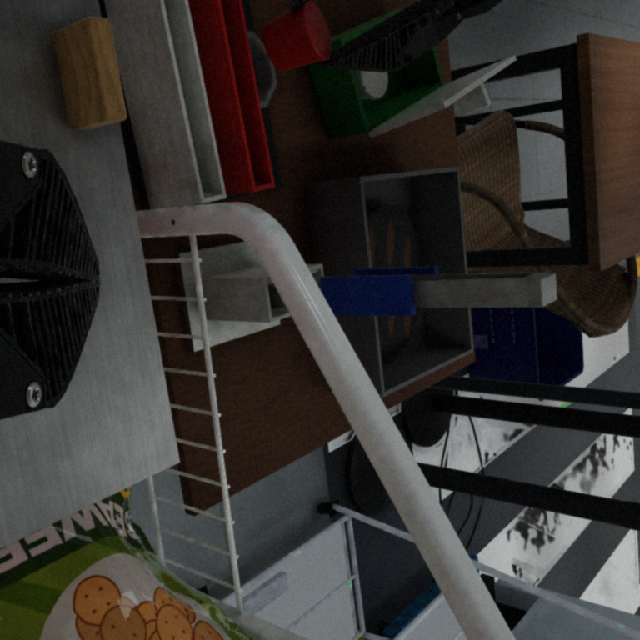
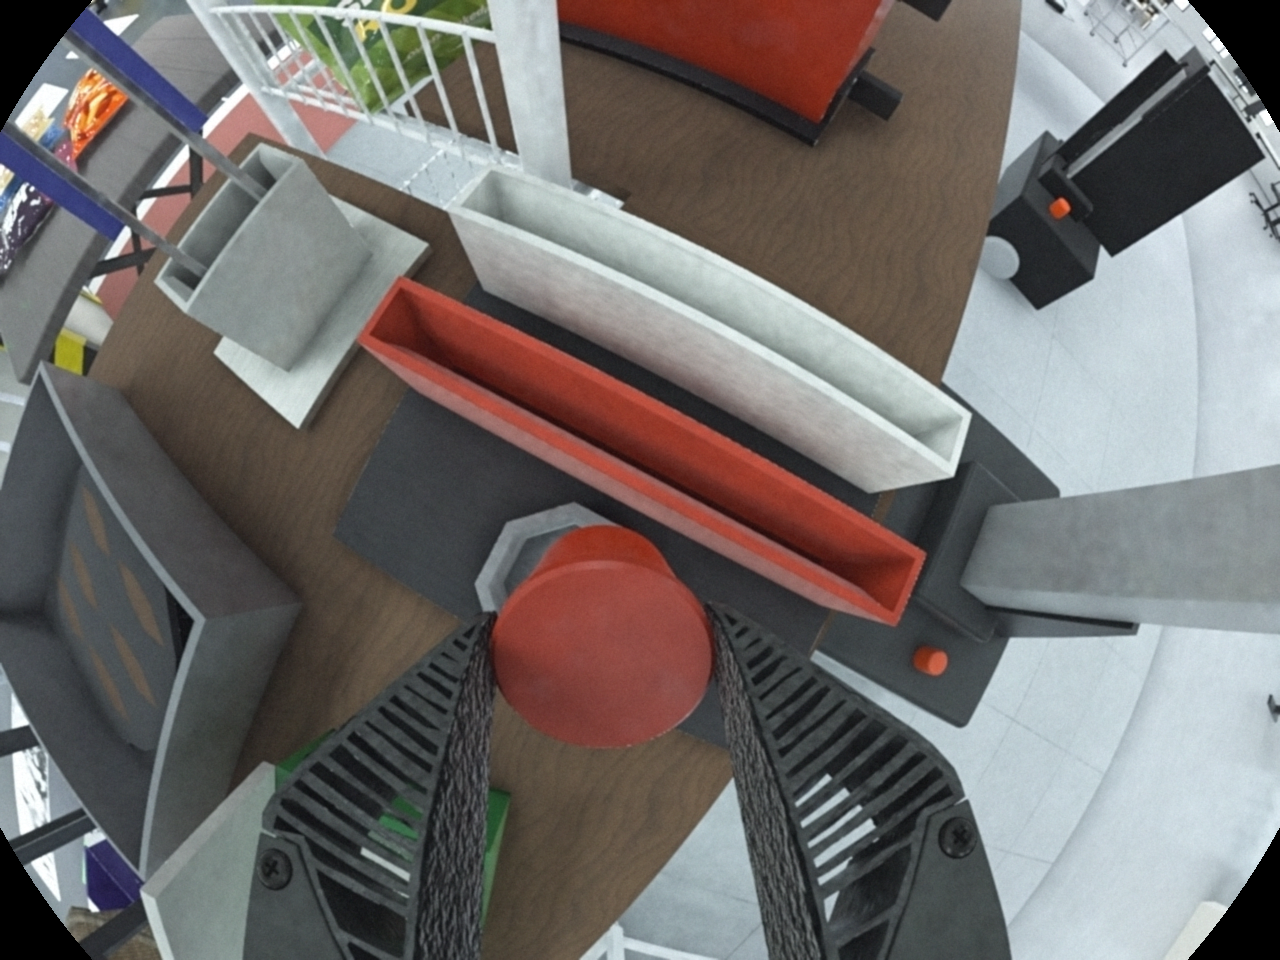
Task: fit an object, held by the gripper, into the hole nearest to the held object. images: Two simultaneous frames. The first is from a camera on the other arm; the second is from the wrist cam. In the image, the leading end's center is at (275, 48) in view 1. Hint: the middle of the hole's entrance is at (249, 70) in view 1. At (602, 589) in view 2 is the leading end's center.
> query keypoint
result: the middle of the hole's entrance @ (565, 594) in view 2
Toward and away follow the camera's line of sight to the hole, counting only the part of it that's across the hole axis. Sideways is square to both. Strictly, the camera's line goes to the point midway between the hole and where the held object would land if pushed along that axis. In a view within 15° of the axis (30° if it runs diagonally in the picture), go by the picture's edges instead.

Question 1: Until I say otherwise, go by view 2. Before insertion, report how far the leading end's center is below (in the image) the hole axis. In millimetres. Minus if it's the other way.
-5.8

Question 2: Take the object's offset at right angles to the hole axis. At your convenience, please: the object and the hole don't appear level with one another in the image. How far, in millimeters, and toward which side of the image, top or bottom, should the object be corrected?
Toward the bottom, 5.8 mm

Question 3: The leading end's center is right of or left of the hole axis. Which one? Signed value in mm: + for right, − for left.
12.0

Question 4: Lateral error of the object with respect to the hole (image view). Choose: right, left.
Right

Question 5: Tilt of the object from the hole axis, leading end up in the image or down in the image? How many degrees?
Up, 18°

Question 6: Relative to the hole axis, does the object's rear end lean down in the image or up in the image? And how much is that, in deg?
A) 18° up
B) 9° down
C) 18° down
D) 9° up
C
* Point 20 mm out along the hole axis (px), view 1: (269, 64)
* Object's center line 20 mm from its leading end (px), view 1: (300, 37)
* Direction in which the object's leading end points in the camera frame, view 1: [-0.87, 0.20, 0.45]
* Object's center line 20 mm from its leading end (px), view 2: (602, 630)
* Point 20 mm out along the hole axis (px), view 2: (559, 603)
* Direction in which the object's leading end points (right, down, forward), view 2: [-0.07, -0.21, 0.98]
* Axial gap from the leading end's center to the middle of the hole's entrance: 37.7 mm
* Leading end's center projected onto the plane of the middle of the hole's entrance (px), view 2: (603, 576)
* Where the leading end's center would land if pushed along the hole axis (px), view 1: (237, 59)

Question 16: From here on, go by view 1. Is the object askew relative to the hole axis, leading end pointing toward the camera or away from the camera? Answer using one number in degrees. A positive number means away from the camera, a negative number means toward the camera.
-17

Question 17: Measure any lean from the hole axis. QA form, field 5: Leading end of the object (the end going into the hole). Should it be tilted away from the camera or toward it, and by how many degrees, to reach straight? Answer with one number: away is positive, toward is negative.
17°
